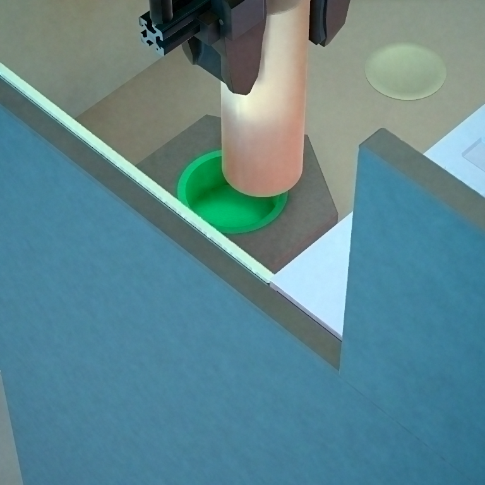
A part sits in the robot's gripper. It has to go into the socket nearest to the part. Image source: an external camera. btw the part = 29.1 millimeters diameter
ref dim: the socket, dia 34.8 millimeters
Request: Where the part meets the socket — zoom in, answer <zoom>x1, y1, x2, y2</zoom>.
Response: <zoom>110, 0, 390, 280</zoom>
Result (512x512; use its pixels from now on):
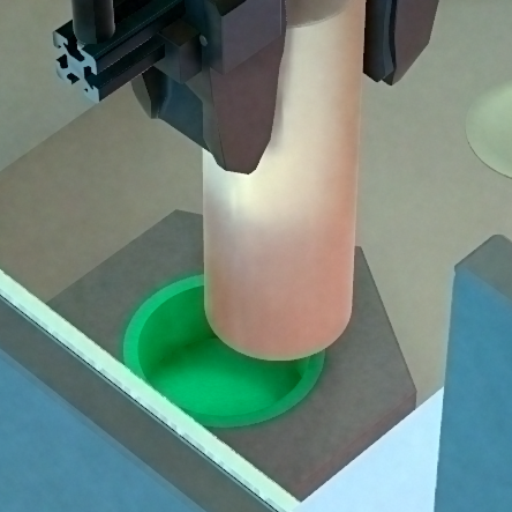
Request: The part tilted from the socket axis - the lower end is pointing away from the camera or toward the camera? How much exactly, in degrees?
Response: 0°
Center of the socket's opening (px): [224, 348]
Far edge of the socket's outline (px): [225, 283]
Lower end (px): [278, 304]
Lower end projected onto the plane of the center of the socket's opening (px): [277, 348]
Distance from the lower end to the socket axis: 11 mm
